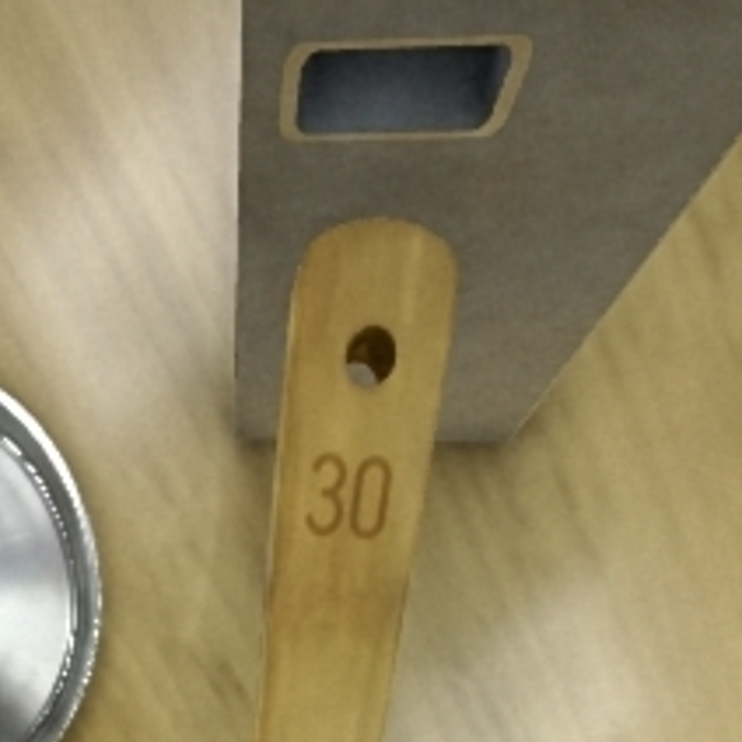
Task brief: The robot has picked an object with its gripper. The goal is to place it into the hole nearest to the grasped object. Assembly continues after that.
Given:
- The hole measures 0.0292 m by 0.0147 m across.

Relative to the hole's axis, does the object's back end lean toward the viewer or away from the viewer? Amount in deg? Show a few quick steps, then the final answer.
If it were straight, the object would be seen about 63° from end-on
It's seen about 61° from end-on
Its back end leans 63 - 61 = 2° toward the viewer, so its leading end points away from the viewer
Final answer: toward, 2°
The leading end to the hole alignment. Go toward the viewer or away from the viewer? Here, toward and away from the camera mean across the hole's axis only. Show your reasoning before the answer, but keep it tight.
Leading end at [380, 234], hole at [398, 92]
Gap along the axis ≈ 16.2 mm
Pushed straight in, it lands at [400, 82]
Its miss has a component of 9.9 px toward the viewer
Scale that way ≈ 5.93 px/mm
Offset = 9.9 / 5.93 = 1.7 mm
Final answer: away
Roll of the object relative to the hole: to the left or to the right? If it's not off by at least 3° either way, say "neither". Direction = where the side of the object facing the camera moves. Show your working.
Across its leading end, its midline runs from [329, 229] to [431, 238]
Matched to the hole, that would run from [328, 234] to [433, 233]
So it's rolled about 7° to the right
Final answer: right
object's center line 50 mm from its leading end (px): [329, 613]
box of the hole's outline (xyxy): [293, 43, 519, 135]
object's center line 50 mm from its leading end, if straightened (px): [330, 616]
